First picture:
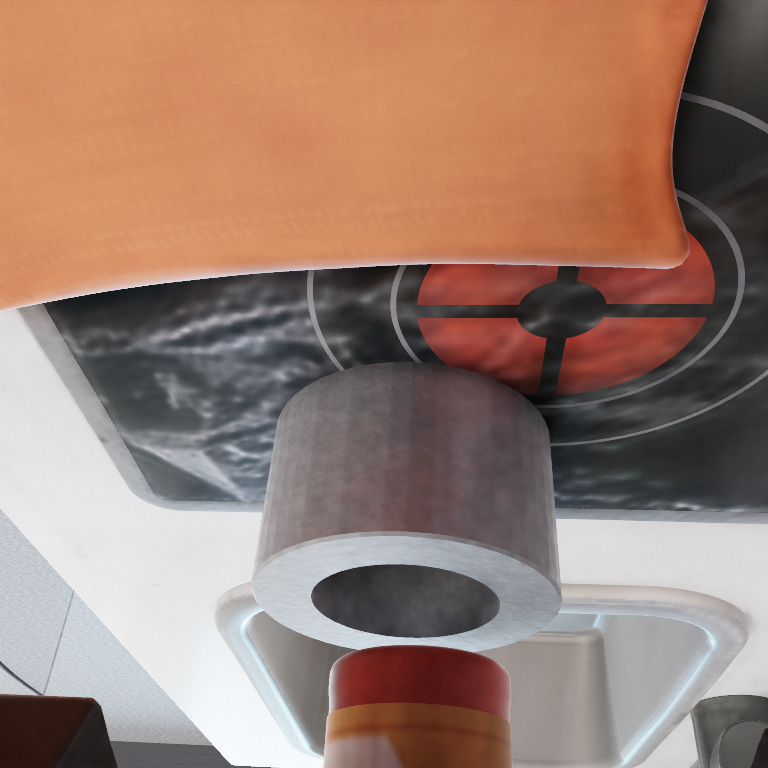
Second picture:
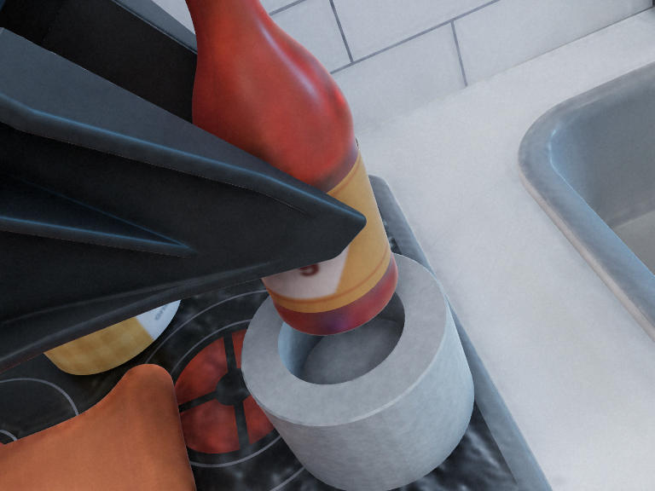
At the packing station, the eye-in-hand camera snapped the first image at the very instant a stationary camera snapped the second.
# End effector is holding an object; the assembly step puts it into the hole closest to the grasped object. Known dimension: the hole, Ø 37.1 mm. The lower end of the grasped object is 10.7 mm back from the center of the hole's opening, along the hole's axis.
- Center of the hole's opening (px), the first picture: [405, 604]
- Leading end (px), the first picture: [420, 666]
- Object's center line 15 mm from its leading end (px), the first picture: [418, 750]
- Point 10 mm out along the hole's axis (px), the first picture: [402, 655]
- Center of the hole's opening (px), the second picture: [340, 327]
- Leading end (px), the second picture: [338, 289]
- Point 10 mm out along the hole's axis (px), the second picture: [328, 304]
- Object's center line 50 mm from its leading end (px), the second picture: [277, 139]
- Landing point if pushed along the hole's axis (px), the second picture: [350, 314]
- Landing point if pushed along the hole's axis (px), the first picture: [421, 612]
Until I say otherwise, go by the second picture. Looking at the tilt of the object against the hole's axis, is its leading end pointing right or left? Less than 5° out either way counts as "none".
none
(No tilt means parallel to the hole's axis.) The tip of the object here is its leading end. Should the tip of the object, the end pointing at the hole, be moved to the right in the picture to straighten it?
Yes
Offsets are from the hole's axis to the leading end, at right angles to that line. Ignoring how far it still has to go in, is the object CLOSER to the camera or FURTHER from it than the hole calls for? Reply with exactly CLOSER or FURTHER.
FURTHER
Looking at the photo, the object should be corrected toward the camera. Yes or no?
Yes
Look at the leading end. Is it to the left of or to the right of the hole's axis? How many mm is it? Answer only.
Right, 4 mm
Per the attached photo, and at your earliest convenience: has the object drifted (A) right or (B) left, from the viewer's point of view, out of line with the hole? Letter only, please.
A
